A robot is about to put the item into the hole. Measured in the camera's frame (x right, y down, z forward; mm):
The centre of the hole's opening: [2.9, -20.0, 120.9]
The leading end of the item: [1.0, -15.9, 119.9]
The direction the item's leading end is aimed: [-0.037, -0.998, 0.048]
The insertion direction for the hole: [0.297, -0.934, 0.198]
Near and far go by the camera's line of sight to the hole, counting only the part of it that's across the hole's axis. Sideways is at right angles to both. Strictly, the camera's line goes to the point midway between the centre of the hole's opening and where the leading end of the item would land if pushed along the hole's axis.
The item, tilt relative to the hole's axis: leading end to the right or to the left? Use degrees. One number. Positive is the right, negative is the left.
-20.0

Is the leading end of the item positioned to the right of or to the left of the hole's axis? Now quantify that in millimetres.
1 mm left

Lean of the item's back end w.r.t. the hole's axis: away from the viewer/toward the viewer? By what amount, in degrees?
7.8° away

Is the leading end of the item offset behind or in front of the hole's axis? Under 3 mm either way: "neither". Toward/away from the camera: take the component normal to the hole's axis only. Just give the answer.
neither
